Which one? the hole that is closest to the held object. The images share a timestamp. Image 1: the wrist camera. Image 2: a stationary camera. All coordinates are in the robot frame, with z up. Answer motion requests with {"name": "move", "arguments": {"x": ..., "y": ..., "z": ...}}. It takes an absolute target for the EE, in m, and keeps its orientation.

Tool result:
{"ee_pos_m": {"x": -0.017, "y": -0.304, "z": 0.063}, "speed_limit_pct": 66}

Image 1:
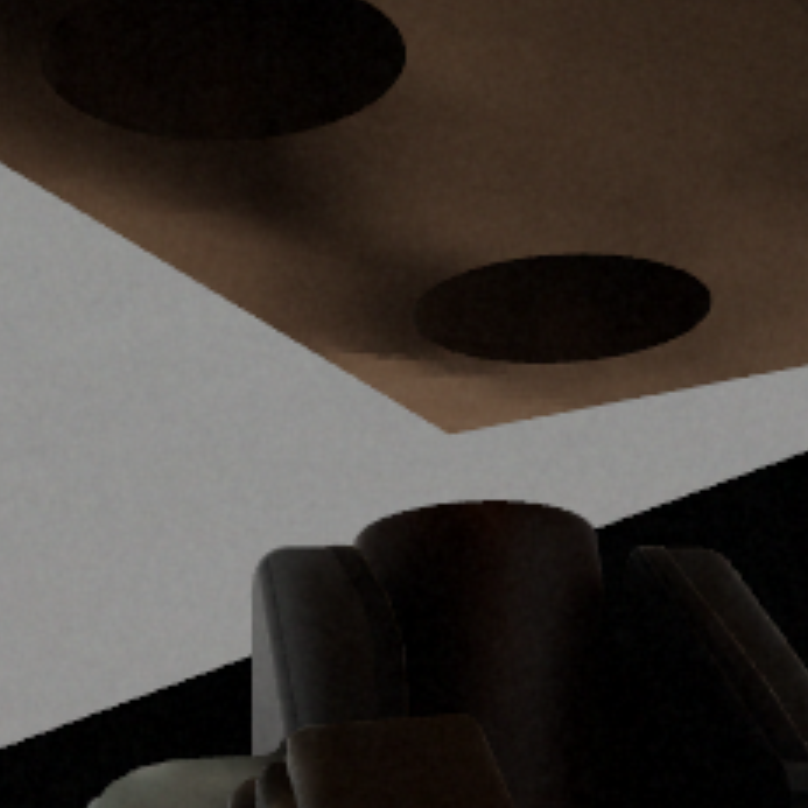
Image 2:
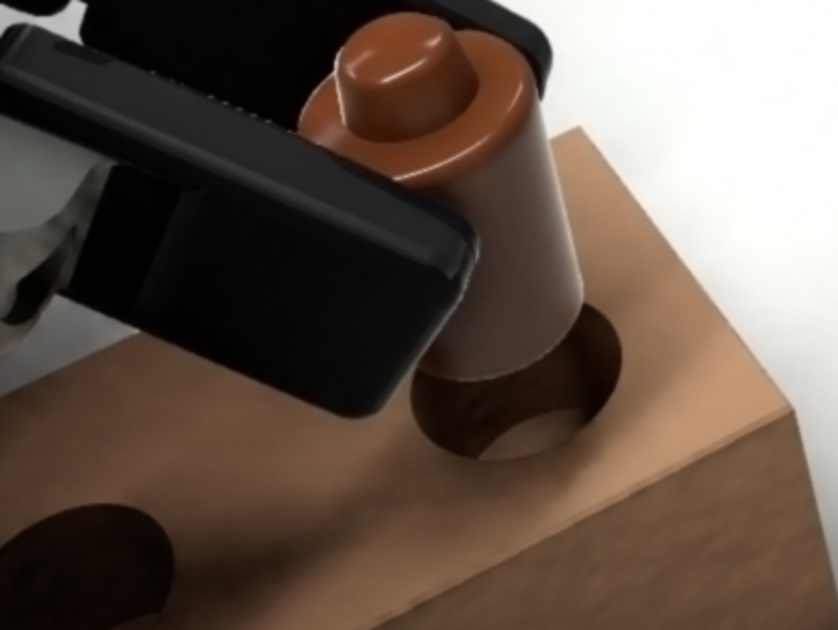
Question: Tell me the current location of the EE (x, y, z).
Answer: {"x": -0.017, "y": -0.304, "z": 0.063}
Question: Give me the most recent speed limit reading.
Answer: 66%
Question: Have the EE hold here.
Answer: {"name": "move", "arguments": {"x": -0.017, "y": -0.304, "z": 0.063}}
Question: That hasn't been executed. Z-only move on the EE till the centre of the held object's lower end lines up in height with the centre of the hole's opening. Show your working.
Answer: Now at {"x": -0.017, "y": -0.304, "z": 0.063}
Move by {"x": 0.000, "y": 0.000, "z": -0.016}
x: -0.017 + 0.000 = -0.017
y: -0.304 + 0.000 = -0.304
z: 0.063 - 0.016 = 0.047
=> {"name": "move", "arguments": {"x": -0.017, "y": -0.304, "z": 0.047}}
